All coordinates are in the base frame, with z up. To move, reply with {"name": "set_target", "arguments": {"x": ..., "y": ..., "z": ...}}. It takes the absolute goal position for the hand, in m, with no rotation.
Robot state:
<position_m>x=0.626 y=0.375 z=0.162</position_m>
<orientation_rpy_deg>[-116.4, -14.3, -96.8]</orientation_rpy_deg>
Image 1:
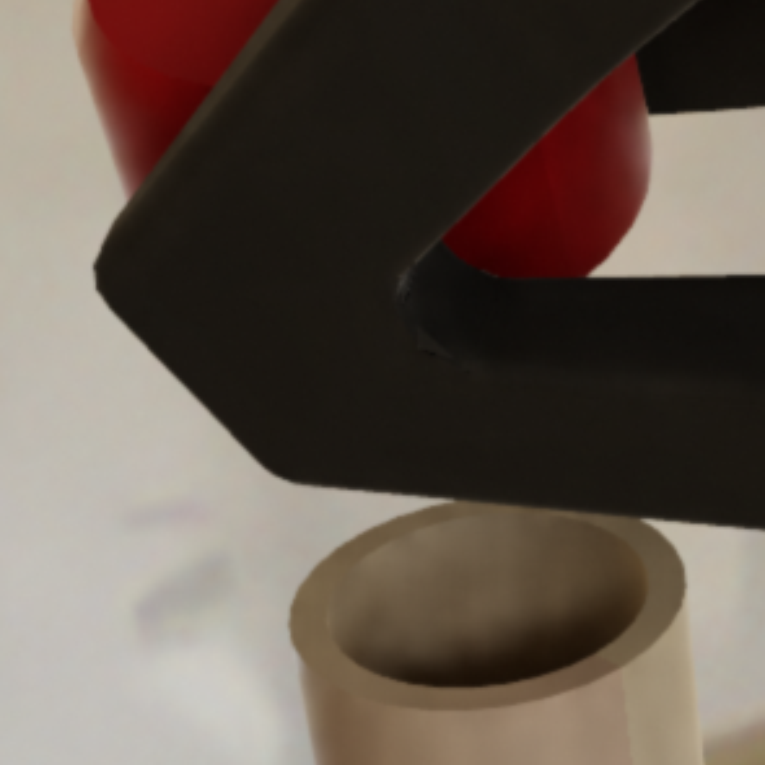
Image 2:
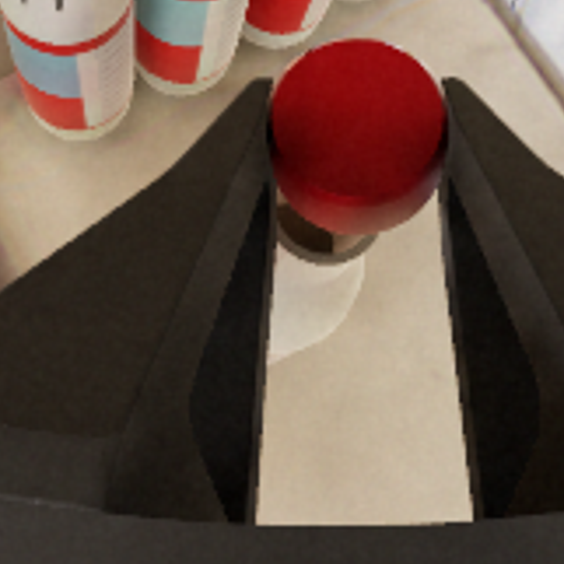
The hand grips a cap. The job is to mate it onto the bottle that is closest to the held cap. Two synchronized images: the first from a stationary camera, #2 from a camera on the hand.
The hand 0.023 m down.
{"name": "set_target", "arguments": {"x": 0.626, "y": 0.375, "z": 0.139}}
